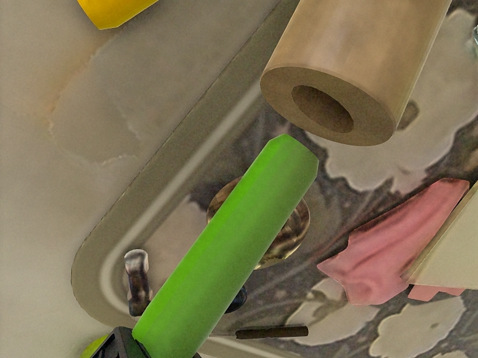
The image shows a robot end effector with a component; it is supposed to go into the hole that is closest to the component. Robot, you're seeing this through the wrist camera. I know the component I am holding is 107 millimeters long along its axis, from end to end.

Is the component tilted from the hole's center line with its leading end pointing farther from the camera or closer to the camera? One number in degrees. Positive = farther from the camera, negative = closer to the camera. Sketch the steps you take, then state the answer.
If it were straight, the component would be seen about 72° from end-on
It's seen about 81° from end-on
Its back end leans 81 - 72 = 9° farther from the camera, so its leading end points closer to the camera
Answer: -9

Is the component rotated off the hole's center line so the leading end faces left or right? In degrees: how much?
10° right

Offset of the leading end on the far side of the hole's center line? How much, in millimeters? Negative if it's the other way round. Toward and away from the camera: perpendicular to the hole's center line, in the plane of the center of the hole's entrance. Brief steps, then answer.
Leading end at [301, 147], hole at [322, 110]
Gap along the axis ≈ 7.7 mm
Pushed straight in, it lands at [315, 118]
Its miss has a component of 10.4 px farther from the camera
Scale that way ≈ 1.86 px/mm
Offset = 10.4 / 1.86 = 5.6 mm
Answer: 5.6

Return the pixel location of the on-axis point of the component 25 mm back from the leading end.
[238, 237]

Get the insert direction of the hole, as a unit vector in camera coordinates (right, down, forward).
[0.44, -0.88, 0.17]

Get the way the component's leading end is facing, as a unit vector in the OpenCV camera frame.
[0.57, -0.82, 0.00]

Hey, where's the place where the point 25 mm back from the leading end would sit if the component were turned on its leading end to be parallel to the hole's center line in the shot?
[253, 248]
